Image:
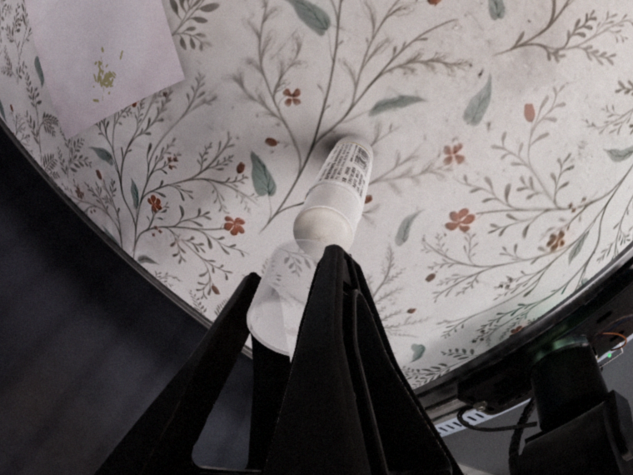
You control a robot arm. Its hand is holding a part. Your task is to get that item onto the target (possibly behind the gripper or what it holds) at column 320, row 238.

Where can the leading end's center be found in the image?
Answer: x=308, y=271
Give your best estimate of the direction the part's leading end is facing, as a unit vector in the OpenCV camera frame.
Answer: [0.18, -0.48, 0.86]
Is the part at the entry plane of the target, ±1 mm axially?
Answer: no
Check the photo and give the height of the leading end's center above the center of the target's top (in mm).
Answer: 19.1
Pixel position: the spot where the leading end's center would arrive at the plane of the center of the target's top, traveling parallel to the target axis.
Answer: x=321, y=238
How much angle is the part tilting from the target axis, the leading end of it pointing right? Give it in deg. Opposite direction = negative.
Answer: -3.6
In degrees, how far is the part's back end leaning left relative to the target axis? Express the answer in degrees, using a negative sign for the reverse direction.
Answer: -3.6
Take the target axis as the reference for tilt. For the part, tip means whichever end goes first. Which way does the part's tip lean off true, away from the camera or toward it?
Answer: Toward
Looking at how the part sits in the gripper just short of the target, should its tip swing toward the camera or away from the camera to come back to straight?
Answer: Its tip should swing 1.9° away from the camera.
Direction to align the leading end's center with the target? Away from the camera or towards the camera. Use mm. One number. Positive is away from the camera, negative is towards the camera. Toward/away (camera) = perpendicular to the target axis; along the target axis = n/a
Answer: 0.2
